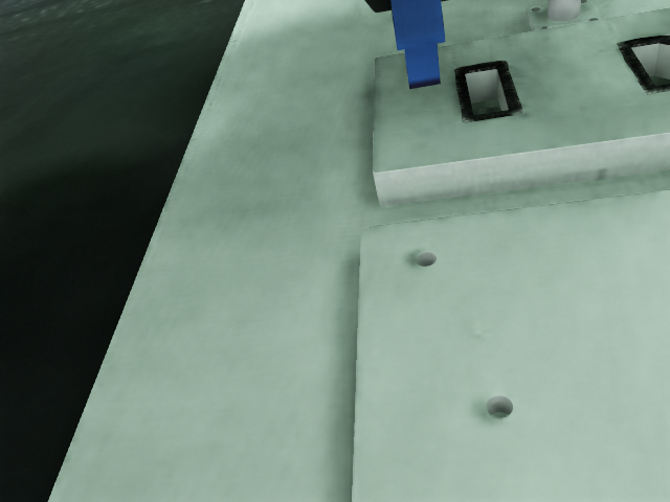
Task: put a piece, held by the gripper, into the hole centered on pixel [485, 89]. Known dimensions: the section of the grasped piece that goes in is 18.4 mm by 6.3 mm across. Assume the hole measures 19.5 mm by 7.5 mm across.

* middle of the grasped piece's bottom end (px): [420, 61]
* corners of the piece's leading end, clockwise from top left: [401, 41], [430, 36], [440, 83], [409, 89]
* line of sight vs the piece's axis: 57°
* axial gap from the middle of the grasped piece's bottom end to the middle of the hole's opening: 9.3 mm
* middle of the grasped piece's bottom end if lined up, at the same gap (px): [483, 50]
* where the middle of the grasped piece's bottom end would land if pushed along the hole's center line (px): [425, 99]

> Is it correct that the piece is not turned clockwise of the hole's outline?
Yes

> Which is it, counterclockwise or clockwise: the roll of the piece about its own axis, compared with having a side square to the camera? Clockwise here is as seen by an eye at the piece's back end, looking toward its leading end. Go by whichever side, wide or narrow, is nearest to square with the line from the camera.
counterclockwise

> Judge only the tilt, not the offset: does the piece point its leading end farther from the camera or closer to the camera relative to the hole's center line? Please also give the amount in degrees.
farther, 6°

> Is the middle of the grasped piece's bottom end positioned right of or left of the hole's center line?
left

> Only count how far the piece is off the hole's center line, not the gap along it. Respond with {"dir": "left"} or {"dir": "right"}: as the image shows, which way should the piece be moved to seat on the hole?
{"dir": "right"}
